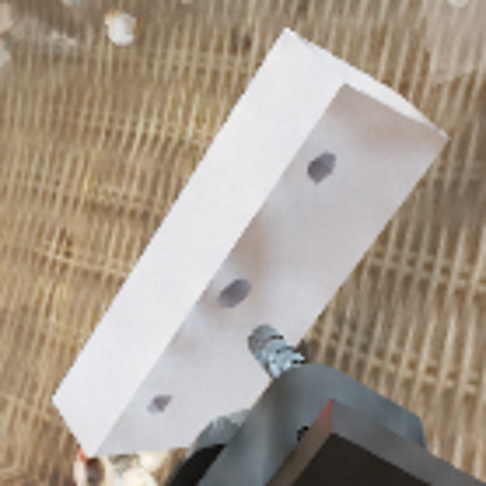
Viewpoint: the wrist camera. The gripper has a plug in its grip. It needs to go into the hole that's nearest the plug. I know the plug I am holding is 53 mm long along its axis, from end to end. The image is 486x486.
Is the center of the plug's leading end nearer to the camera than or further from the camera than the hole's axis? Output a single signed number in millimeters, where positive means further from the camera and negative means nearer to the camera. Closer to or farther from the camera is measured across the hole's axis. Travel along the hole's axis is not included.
-1
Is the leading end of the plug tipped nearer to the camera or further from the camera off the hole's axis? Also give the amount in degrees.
Hard to tell from this view: somewhere between 1° nearer and 26° further. A closer look or another angle would help.
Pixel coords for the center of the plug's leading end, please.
[258, 334]
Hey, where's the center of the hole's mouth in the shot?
[234, 293]
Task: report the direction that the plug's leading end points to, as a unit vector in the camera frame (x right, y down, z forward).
[-0.60, -0.65, 0.47]
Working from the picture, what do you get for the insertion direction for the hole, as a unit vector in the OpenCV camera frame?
[-0.62, -0.66, 0.42]
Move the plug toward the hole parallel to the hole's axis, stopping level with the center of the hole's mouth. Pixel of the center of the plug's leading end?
[227, 297]
